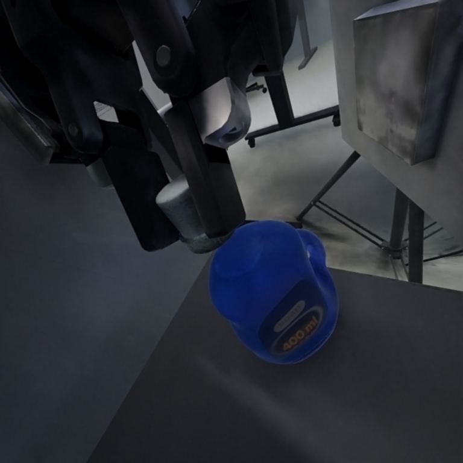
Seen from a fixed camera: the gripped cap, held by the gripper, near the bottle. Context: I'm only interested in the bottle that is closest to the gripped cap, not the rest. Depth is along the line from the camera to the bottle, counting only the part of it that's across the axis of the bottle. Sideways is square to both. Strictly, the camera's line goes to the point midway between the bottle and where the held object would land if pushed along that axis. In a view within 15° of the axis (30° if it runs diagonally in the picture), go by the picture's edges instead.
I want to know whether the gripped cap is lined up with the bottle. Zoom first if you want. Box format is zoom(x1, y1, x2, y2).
zoom(170, 170, 300, 300)
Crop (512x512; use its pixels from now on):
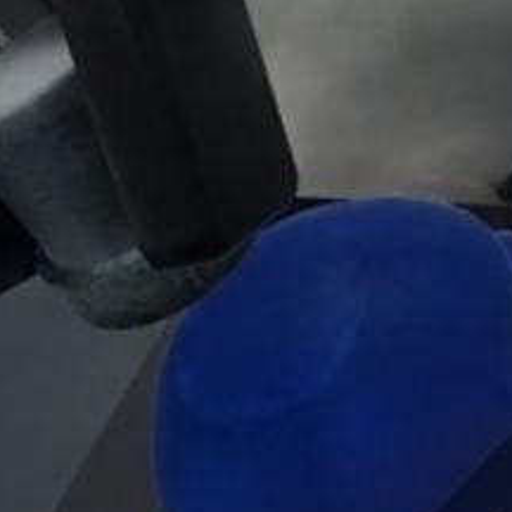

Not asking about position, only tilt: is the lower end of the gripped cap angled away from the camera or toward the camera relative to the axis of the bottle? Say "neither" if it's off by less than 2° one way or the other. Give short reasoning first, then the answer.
Lower end at (167, 240)
20 mm back along its center line: (58, 100)
If it were straight, that would be at (57, 106)
The difference has a component of 4.6 px away from the camera
At about 4.11 px/mm, that's 4.6 / 4.11 = 1.1 mm
Its top leans asin(1.1 / 20) = 3° that way, so its lower end points toward the camera
=> Toward

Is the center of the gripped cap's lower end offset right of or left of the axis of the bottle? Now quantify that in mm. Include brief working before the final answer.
Lower end at (167, 240), bottle at (275, 270)
Gap along the axis ≈ 8.6 mm
Pushed straight on, it lands at (204, 286)
Its miss has a component of 66.0 px left
Scale that way ≈ 8.62 px/mm
Offset = 66.0 / 8.62 = 7.7 mm
=> Left, 7.7 mm

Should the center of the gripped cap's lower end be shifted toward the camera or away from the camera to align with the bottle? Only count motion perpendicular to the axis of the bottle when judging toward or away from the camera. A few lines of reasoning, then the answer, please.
Lower end at (167, 240), bottle at (275, 270)
Gap along the axis ≈ 8.6 mm
Pushed straight on, it lands at (204, 286)
Its miss has a component of 30.4 px away from the camera
Scale that way ≈ 5.64 px/mm
Offset = 30.4 / 5.64 = 5.4 mm
=> Toward

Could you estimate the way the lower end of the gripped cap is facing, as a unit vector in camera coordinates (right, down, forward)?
[0.46, 0.67, 0.58]

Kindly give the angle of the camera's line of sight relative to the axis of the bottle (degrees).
48°
